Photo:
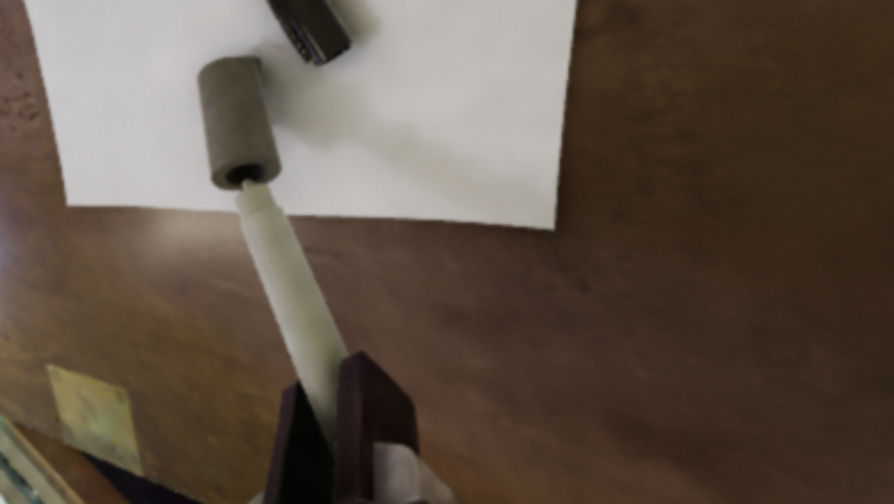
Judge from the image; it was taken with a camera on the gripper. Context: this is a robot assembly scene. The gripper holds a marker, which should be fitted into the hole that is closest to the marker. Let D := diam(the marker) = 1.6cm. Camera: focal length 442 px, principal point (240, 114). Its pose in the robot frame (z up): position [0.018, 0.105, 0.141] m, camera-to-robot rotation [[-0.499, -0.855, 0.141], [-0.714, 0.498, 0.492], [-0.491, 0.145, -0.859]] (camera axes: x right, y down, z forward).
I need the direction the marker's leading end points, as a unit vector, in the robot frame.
[0.89, 0.15, -0.43]
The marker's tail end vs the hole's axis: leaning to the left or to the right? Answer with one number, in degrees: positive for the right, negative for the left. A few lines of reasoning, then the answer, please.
Leading end at (246, 180)
50 mm back along its center line: (302, 316)
If it were straight, that would be at (274, 325)
The difference has a component of 30.0 px to the right
At about 3.28 px/mm, that's 30.0 / 3.28 = 9.1 mm
Its tail end leans asin(9.1 / 50) = 10° that way, so its leading end points to the left
Answer: 10
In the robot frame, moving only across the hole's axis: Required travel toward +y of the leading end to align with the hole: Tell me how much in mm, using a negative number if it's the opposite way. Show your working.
Move to the right ≈ 0.6 mm, along [-0.32, -0.79, -0.52]
Move away from the viewer ≈ 2.2 mm, along [-0.42, 0.61, -0.67]
y: 0.6 × -0.79 + 2.2 × 0.61 = 0.9 mm
Answer: 0.9
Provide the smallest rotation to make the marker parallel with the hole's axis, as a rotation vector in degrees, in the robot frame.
[-5, 6, -8]
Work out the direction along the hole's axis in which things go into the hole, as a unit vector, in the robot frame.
[0.85, 0.00, -0.53]
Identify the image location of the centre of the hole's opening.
(246, 174)
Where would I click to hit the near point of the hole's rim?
(244, 164)
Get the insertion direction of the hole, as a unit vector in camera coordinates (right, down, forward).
[-0.16, -0.80, 0.57]
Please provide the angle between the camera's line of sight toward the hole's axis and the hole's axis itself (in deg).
63 deg
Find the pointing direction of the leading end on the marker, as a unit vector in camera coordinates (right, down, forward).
[-0.34, -0.75, 0.57]
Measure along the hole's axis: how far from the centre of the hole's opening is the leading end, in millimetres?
3.2 mm
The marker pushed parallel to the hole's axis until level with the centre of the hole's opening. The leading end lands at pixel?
(244, 172)
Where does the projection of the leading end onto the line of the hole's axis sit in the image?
(248, 182)
